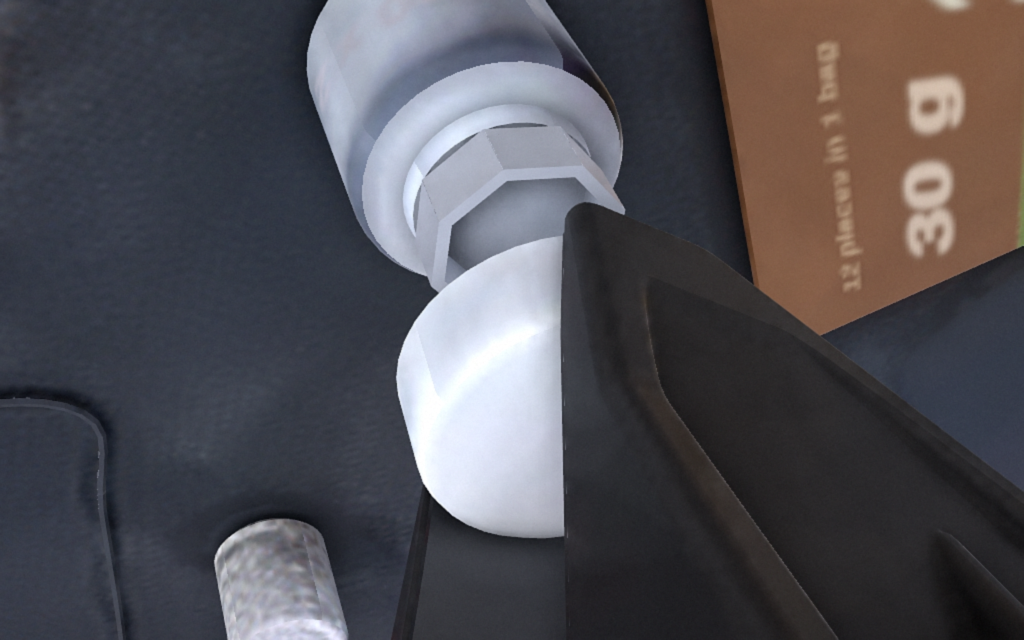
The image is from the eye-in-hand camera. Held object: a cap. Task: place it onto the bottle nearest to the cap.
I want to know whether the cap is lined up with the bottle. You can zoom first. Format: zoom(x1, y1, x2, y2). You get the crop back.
zoom(170, 0, 800, 630)
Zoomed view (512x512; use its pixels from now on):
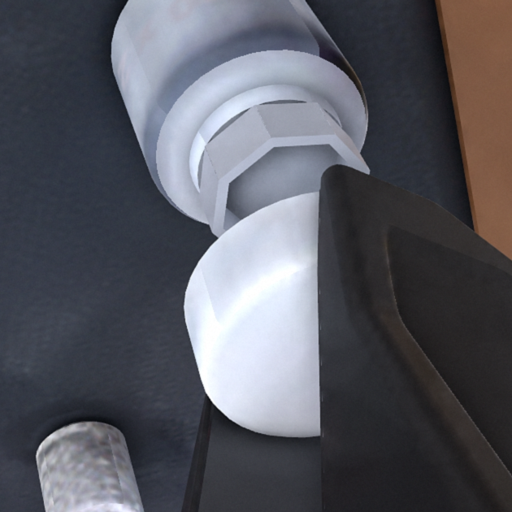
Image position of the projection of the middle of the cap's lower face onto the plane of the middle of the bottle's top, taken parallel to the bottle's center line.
(249, 155)
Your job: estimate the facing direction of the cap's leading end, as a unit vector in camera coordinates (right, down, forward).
[-0.25, -0.67, 0.70]
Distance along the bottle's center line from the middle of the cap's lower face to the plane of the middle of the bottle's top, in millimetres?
23.0 mm
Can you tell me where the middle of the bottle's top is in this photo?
(291, 201)
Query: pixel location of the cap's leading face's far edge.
(341, 352)
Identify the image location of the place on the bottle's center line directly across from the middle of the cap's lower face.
(350, 325)
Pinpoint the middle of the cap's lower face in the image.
(307, 280)
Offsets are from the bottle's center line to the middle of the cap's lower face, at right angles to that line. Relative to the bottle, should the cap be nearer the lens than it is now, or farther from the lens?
Farther
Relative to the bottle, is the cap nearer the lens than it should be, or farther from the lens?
Nearer
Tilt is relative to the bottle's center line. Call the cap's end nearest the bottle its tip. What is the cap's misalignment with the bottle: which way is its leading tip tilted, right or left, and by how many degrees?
Right, 2 degrees
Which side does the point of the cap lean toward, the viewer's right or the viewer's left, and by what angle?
The viewer's right, 2°
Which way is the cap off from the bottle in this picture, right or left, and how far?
Left, 2.3 mm
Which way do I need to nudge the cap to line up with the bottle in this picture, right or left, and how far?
Right, 2.3 mm
